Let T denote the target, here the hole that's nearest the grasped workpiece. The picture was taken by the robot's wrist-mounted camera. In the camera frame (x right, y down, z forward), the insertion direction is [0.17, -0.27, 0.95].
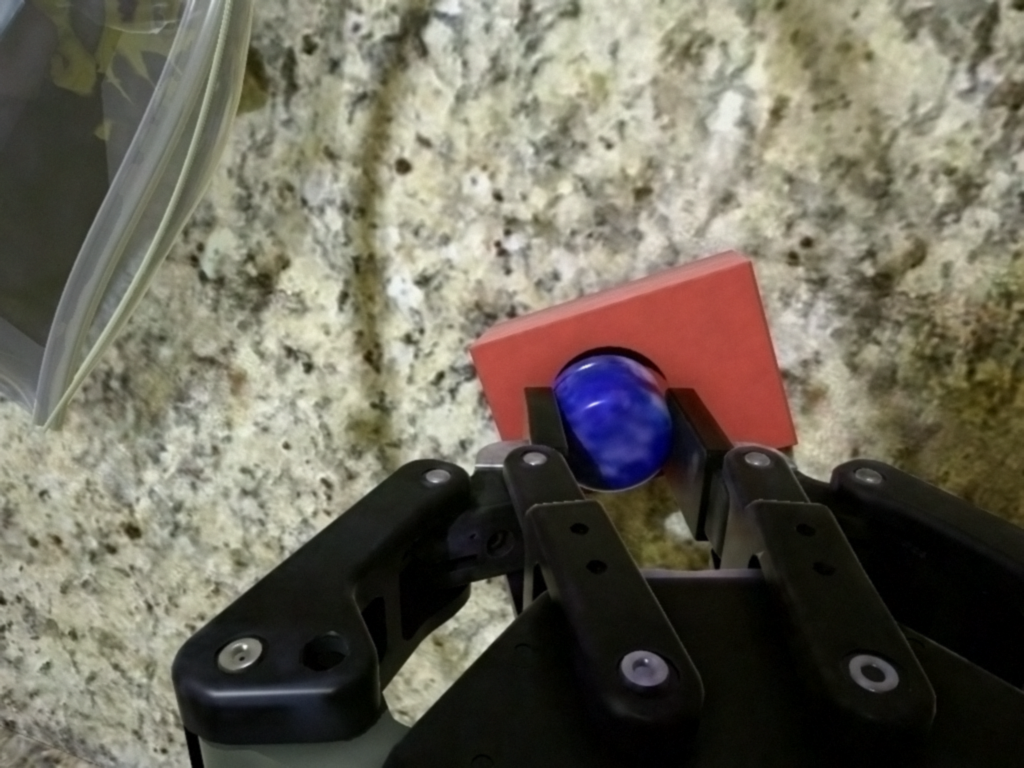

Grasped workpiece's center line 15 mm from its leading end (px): (611, 439)
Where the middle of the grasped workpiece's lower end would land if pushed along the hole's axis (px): (604, 395)

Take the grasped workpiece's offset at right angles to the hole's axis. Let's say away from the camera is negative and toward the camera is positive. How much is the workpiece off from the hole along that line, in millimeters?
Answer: +3 mm
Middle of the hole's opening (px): (610, 406)
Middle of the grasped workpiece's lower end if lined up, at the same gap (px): (609, 417)

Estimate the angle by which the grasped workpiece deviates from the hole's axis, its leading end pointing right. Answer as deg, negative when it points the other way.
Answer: -12

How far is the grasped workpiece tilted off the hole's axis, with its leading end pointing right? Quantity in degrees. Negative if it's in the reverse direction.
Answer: -12

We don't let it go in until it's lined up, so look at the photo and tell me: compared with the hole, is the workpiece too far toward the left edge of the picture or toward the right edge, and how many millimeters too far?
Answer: Toward the left edge, 2 mm
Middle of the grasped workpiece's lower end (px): (603, 406)

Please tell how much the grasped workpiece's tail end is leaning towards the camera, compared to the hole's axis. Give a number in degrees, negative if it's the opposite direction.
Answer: -14

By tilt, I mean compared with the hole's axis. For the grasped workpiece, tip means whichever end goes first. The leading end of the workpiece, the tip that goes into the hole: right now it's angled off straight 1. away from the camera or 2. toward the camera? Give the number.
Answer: 2
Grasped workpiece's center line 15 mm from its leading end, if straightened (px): (600, 424)
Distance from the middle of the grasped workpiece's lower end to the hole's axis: 0.004 m
